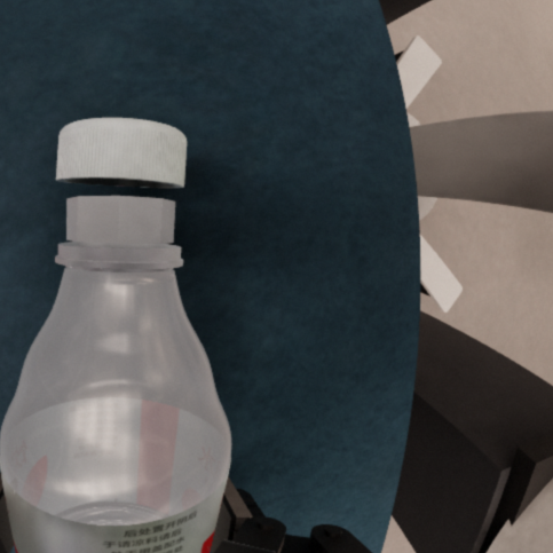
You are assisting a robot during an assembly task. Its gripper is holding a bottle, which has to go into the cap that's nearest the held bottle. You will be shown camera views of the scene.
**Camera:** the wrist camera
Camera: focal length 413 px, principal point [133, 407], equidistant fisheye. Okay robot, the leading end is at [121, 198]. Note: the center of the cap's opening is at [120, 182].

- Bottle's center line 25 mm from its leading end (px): [117, 296]
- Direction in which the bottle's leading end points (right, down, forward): [0.04, -0.90, -0.44]
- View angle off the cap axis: 86°
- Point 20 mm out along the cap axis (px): [115, 259]
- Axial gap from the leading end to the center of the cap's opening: 4.2 mm
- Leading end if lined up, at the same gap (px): [119, 198]
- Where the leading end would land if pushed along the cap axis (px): [122, 182]
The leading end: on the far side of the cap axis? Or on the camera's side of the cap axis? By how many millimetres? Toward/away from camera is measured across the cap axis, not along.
Can't tell exactly from this view: somewhere between 12.0 mm to the camera's side and 8.0 mm to the far side. A closer look or another angle would help.
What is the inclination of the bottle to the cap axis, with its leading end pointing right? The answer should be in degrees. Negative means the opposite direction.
-1
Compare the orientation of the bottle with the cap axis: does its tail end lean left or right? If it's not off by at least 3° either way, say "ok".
ok
